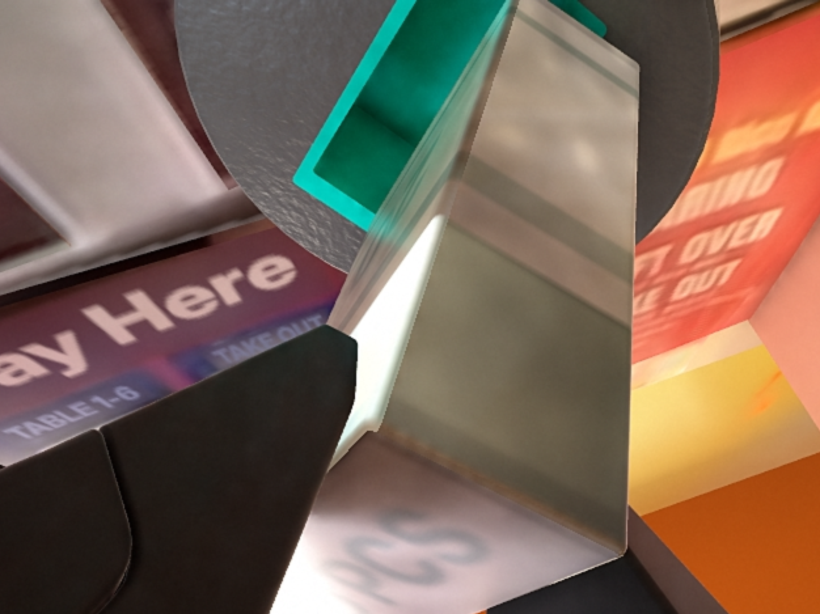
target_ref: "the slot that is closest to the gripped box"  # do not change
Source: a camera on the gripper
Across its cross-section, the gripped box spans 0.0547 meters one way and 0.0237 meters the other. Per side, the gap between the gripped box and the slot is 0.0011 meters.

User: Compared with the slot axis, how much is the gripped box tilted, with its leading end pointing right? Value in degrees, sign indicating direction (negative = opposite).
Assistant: -1
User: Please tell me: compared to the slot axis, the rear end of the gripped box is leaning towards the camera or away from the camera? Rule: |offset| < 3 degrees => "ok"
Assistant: Towards
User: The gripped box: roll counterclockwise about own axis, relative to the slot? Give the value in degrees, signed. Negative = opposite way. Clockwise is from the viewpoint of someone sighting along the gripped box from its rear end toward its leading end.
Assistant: 5
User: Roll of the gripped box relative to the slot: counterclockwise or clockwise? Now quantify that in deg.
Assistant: 5 degrees counterclockwise
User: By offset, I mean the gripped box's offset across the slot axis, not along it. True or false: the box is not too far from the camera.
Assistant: True
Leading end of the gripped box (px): (486, 155)
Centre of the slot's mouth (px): (422, 118)
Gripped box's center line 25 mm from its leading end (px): (461, 236)
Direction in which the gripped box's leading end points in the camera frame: [0.25, -0.75, 0.62]
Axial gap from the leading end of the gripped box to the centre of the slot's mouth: 9.5 mm
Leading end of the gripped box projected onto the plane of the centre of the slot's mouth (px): (496, 126)
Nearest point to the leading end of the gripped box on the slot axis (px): (409, 146)
